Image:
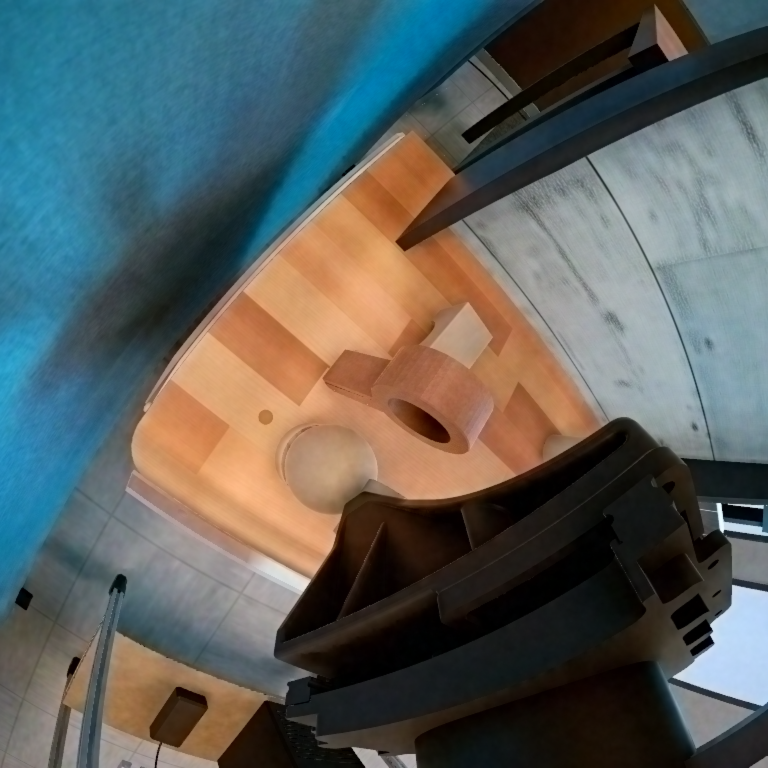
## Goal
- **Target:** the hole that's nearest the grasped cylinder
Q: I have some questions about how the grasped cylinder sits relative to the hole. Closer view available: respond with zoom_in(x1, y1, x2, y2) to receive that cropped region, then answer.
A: zoom_in(340, 360, 550, 570)
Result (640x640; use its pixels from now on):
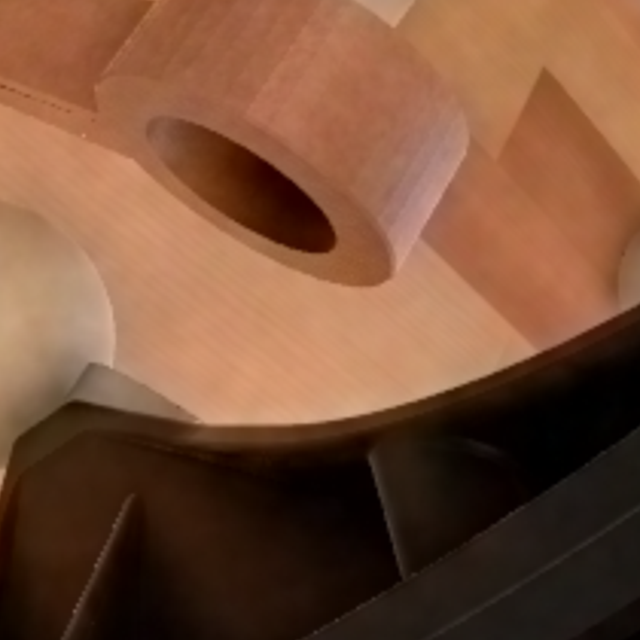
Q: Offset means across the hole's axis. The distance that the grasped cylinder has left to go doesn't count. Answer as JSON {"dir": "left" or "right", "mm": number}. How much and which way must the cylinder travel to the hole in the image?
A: {"dir": "left", "mm": 10}
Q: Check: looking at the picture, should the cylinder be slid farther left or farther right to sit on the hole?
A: Farther left
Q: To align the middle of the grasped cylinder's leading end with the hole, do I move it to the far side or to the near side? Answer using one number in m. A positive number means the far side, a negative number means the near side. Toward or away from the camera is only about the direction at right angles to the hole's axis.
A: -0.007
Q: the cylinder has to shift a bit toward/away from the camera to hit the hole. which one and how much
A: toward, 7 mm
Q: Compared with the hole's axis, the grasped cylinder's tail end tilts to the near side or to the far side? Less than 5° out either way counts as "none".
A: none
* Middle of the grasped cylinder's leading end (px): (172,417)
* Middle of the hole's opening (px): (239,187)
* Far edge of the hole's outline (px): (224,215)
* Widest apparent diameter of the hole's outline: 226 px
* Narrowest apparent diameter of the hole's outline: 68 px
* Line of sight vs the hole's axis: 73°
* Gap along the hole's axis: 0.032 m
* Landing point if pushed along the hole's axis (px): (290,238)
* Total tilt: 1°
